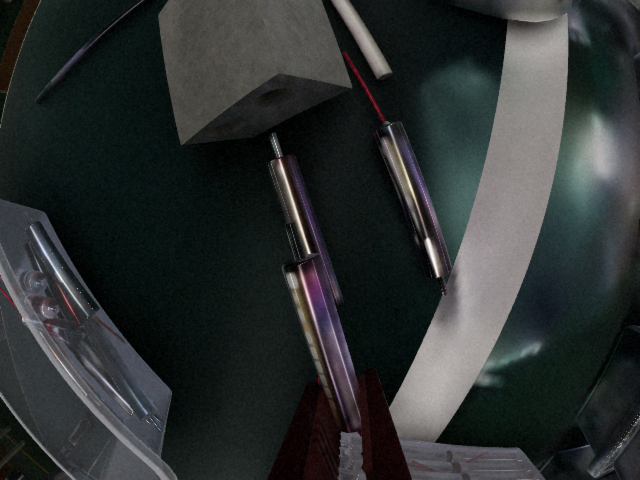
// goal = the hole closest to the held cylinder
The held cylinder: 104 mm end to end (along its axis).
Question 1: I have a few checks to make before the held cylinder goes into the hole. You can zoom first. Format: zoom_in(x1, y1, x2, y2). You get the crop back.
zoom_in(30, 0, 400, 370)
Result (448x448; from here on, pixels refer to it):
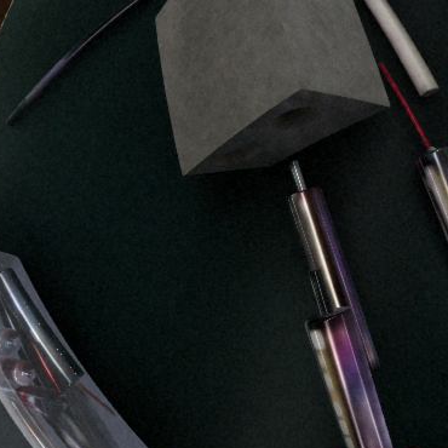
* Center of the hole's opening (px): (296, 118)
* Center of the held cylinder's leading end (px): (314, 269)
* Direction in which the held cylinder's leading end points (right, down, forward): [-0.28, -0.95, -0.10]
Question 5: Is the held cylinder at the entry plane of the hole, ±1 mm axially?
No
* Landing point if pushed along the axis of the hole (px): (274, 129)
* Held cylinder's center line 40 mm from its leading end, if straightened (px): (361, 421)
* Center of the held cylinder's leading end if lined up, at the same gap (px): (338, 264)
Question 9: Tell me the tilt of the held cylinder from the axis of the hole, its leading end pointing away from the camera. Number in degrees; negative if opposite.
4
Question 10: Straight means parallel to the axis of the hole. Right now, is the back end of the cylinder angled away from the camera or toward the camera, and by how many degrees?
Toward the camera, 4 degrees
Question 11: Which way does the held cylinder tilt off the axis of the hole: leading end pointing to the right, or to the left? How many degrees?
0°
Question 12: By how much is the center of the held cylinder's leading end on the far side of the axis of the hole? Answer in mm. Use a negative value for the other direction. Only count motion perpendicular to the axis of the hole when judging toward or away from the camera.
3.2
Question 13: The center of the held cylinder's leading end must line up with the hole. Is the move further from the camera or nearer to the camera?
Nearer
